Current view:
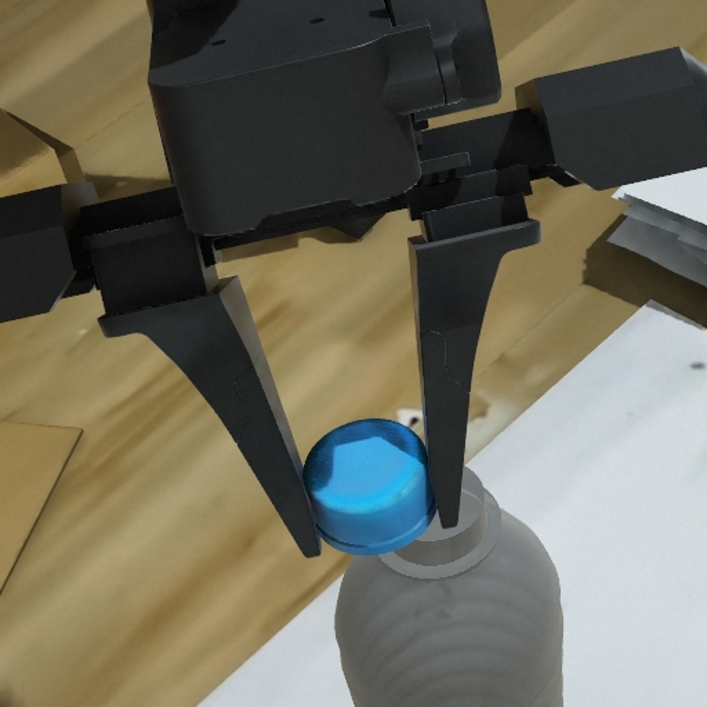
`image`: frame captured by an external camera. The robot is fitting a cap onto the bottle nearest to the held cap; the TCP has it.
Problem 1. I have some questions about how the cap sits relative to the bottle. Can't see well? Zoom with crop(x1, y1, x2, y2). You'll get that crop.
crop(240, 377, 570, 707)
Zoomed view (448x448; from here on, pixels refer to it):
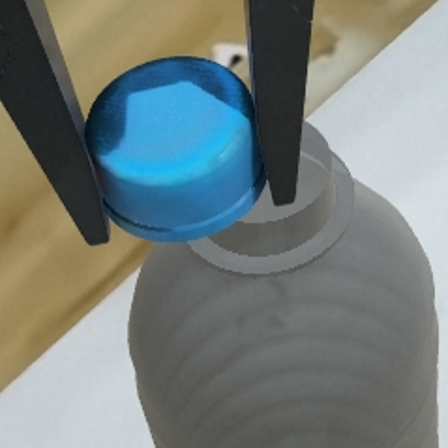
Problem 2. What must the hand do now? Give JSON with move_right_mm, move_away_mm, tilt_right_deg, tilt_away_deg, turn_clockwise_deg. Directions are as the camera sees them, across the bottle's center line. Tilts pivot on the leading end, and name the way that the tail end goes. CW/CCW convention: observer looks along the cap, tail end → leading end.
{"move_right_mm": 14.5, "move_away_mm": 1.1, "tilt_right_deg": 1, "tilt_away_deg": -3, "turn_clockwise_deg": 0}
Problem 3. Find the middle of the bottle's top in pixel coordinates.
[261, 166]
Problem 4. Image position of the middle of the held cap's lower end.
[183, 174]
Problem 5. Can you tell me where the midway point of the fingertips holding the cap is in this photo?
[202, 217]
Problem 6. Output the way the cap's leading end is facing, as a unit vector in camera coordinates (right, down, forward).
[0.20, 0.71, 0.67]
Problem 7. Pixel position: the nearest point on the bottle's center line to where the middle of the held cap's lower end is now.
[258, 152]
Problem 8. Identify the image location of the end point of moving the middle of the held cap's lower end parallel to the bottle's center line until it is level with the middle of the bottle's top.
[186, 188]
